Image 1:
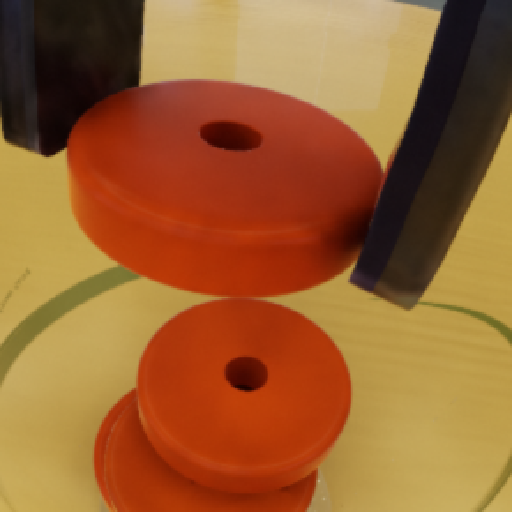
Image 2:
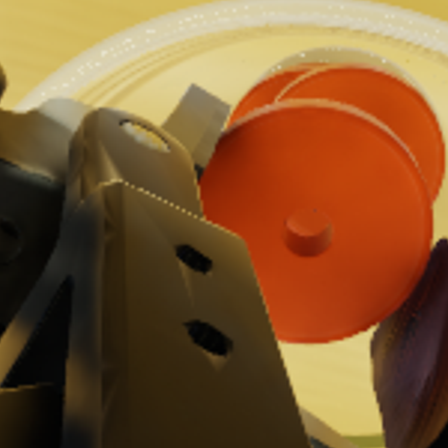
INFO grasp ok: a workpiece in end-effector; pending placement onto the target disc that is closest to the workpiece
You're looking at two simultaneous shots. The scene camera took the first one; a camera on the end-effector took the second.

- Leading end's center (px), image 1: (221,198)
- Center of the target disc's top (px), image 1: (246,372)
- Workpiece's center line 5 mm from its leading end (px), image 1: (226,165)
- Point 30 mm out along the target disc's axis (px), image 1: (266,237)
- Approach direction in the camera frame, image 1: [-0.02, 0.66, 0.76]
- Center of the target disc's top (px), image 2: (349,164)
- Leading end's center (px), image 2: (307,213)
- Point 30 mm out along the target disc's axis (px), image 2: (345,216)
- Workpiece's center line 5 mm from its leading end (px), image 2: (307,224)
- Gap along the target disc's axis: 35 mm
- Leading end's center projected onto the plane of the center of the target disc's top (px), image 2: (319,153)
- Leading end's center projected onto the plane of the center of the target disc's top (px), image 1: (211,364)
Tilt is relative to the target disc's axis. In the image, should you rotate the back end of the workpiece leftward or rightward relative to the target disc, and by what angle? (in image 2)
Leftward, 4°
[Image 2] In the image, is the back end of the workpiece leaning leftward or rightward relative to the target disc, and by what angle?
Rightward, 4°
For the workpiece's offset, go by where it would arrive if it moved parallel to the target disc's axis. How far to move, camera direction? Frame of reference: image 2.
1 mm away from the camera.
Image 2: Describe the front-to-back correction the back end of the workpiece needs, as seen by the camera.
Leaning away from the camera
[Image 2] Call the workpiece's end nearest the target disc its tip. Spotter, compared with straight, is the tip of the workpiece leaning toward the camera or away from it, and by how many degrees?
Away from the camera, 2°
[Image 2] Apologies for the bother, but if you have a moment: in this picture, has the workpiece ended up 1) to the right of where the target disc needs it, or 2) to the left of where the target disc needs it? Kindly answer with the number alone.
2
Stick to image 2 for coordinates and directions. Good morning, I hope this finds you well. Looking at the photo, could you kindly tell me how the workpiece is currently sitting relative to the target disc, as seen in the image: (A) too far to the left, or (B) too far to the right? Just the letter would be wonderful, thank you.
A
